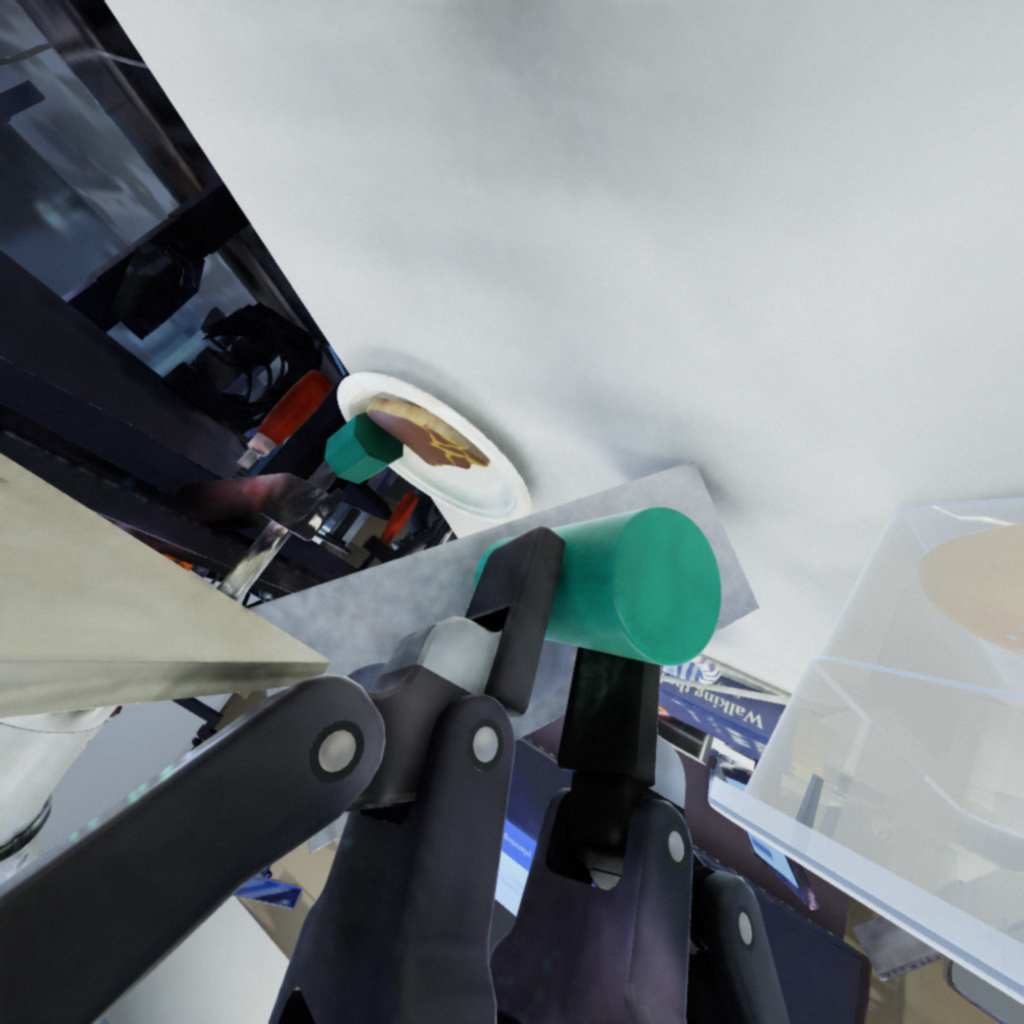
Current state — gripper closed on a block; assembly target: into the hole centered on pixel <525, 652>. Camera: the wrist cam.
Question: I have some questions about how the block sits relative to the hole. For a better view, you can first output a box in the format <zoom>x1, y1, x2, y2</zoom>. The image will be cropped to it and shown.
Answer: <zoom>380, 390, 750, 760</zoom>
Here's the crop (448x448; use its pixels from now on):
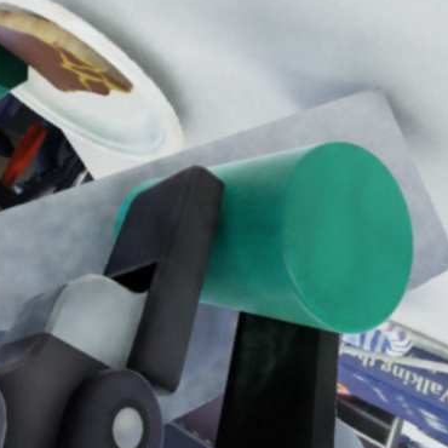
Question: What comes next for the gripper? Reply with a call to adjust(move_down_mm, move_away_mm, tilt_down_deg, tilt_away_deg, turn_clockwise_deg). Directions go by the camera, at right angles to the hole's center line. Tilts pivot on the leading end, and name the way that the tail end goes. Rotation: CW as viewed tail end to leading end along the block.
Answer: adjust(21.3, 7.5, -2, -13, 0)
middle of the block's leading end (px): x=164, y=234
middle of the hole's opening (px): x=176, y=318
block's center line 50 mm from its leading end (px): x=305, y=235
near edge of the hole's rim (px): x=118, y=313
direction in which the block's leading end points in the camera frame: [-0.48, 0.16, 0.86]
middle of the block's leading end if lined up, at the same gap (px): x=184, y=320
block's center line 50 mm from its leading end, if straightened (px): x=250, y=217
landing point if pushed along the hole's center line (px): x=157, y=235
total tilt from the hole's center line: 13.0°
